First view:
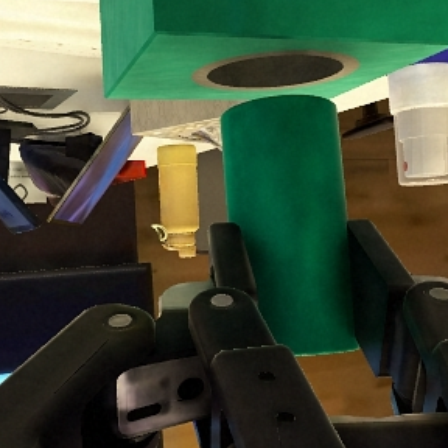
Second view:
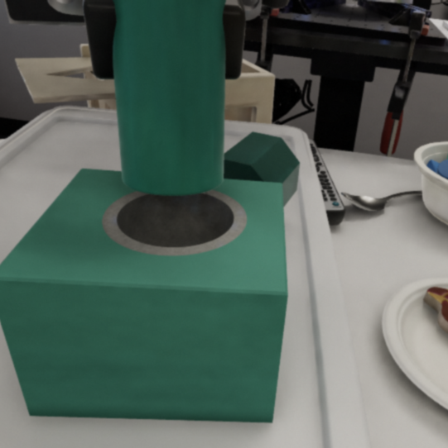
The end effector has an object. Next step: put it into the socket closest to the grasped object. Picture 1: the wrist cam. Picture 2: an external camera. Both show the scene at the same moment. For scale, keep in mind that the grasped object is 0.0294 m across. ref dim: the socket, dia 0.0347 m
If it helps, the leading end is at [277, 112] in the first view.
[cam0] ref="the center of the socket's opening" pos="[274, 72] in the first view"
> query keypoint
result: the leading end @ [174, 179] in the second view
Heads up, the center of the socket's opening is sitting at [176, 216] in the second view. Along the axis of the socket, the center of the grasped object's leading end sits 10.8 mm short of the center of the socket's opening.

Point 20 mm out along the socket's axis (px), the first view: [278, 150]
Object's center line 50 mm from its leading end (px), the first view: [294, 311]
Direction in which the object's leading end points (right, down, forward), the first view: [-0.07, -0.99, 0.12]
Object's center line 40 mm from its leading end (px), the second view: [169, 34]
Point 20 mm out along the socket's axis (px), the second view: [174, 154]
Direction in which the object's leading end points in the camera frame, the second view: [-0.08, 0.90, 0.42]
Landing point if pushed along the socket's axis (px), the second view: [175, 211]
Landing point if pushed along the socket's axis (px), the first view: [275, 70]

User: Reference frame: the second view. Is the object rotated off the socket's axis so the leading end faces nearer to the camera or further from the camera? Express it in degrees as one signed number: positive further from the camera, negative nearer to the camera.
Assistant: -7.0

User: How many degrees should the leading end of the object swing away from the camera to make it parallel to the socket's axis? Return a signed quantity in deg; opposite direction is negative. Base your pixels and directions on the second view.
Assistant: 7.0

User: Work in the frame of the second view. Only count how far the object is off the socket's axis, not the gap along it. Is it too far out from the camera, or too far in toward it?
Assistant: Too far out from the camera, 3.2 mm.

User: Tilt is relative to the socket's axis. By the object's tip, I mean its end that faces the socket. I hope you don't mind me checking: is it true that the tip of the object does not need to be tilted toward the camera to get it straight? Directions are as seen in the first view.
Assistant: No

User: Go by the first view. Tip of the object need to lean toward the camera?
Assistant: Yes
